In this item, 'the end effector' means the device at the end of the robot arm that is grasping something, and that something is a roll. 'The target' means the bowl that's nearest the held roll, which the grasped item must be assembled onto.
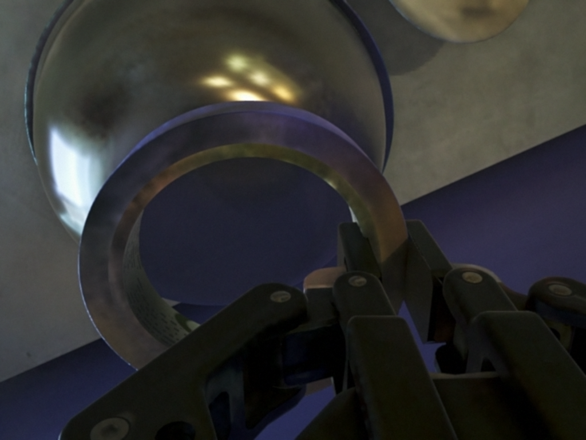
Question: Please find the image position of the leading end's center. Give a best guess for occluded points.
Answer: (247, 244)

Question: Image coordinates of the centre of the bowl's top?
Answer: (214, 217)

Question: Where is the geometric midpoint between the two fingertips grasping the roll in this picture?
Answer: (378, 251)

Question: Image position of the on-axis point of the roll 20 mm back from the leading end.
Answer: (244, 271)

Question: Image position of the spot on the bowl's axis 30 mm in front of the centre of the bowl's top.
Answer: (213, 259)

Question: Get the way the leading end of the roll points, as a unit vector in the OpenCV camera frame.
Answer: [-0.03, -0.36, 0.93]

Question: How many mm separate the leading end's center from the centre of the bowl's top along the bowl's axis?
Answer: 52 mm

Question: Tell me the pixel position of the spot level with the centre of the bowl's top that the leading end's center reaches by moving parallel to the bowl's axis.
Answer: (243, 169)

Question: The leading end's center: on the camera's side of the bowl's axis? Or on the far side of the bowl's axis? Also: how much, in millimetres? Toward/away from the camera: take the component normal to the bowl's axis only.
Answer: Camera's side, 23 mm

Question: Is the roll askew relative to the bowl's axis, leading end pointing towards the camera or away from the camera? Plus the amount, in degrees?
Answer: Away, 13 degrees

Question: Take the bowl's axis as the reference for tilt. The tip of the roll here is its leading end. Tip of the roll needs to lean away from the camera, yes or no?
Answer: No

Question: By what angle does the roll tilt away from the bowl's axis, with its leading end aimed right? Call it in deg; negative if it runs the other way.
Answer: 5

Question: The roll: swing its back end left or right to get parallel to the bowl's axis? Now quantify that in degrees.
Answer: Right, 5 degrees
